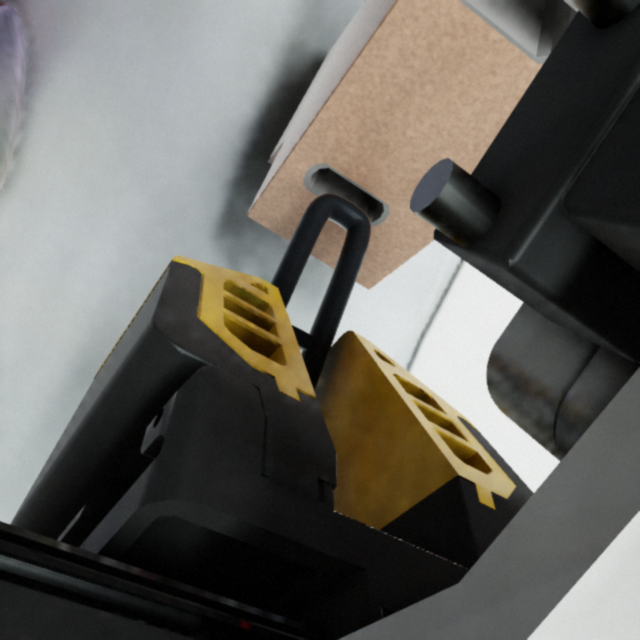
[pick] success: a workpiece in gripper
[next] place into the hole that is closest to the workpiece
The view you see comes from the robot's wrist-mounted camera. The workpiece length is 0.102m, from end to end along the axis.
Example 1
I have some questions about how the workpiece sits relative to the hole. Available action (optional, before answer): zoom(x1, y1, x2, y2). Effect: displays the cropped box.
zoom(210, 90, 500, 380)
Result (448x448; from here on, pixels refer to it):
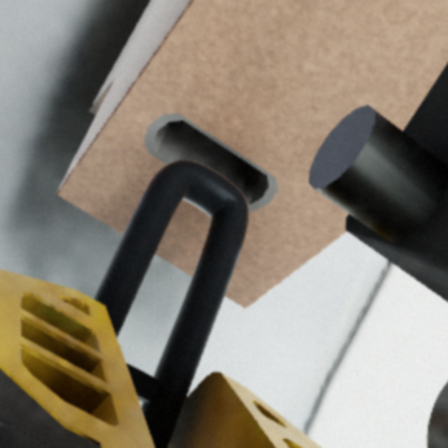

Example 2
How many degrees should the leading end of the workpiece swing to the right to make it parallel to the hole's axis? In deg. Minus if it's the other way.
-1

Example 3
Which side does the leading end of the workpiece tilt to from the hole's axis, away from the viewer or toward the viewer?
Toward

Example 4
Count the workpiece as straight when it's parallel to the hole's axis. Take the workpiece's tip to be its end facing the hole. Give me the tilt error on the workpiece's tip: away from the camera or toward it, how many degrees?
Toward the camera, 13°

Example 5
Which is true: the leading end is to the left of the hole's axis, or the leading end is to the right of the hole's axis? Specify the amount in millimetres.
0.8 mm right

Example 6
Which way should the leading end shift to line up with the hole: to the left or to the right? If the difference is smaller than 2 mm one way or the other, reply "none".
none

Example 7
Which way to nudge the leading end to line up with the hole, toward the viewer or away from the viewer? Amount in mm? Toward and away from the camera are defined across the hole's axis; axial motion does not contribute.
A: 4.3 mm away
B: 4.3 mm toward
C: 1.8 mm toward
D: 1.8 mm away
D

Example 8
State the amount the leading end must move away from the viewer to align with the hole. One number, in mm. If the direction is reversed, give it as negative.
1.8

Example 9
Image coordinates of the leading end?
x=211, y=174

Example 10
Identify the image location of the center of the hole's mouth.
x=210, y=164

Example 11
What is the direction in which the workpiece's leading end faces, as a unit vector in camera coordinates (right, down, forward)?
[0.36, -0.88, 0.32]

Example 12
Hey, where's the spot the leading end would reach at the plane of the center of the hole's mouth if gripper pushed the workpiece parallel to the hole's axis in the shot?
x=217, y=159

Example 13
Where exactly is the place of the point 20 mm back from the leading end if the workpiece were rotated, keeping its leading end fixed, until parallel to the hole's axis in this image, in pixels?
x=179, y=258
